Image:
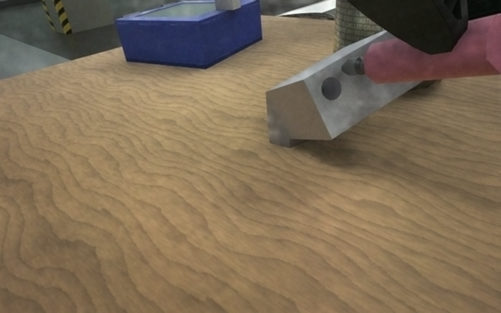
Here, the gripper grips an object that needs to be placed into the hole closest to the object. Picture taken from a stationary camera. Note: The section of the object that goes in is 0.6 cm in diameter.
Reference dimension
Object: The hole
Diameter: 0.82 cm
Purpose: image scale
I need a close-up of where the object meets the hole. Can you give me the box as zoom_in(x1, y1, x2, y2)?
zoom_in(280, 10, 400, 130)
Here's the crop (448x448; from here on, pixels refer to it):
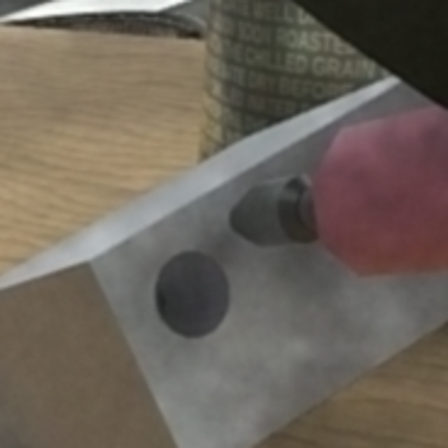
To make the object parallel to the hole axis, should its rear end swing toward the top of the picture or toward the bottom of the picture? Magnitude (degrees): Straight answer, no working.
Up, 5°
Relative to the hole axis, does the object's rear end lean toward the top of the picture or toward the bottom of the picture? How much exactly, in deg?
Down, 5°
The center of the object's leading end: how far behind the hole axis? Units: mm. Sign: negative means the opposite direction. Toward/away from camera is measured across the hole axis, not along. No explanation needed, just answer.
6.3
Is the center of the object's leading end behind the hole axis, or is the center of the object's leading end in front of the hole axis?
Behind
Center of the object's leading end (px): [241, 218]
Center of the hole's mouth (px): [192, 294]
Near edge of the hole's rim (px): [155, 305]
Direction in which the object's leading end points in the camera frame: [-0.35, -0.14, 0.93]
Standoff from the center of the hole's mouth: 1.1 mm
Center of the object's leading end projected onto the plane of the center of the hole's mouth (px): [235, 220]
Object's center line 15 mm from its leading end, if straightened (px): [343, 186]
